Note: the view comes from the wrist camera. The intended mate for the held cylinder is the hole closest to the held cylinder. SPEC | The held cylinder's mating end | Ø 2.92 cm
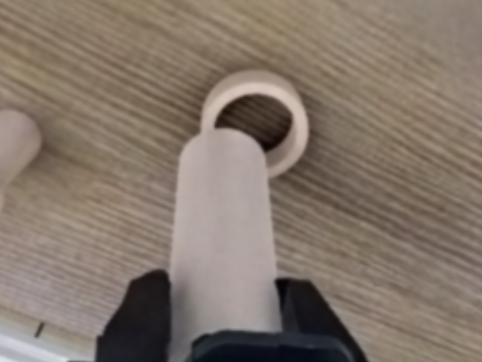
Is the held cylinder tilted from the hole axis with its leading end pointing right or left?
Right
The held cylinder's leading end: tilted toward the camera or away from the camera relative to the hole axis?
Toward
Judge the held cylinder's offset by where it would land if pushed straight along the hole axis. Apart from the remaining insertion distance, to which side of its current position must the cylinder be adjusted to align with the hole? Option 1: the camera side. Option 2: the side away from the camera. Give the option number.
2
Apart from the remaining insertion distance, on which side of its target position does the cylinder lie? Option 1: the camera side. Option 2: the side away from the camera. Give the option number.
1
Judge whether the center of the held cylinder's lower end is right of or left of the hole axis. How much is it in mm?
Left, 13 mm
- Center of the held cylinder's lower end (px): [222, 164]
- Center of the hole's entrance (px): [255, 133]
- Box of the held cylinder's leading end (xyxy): [179, 127, 265, 199]
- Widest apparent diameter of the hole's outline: 84 px
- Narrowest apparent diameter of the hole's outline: 76 px
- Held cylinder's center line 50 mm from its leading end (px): [223, 264]
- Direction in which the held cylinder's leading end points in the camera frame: [-0.06, -0.51, 0.86]
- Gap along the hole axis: 30 mm
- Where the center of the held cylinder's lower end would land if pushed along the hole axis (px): [221, 129]
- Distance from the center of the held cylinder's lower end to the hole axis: 13 mm
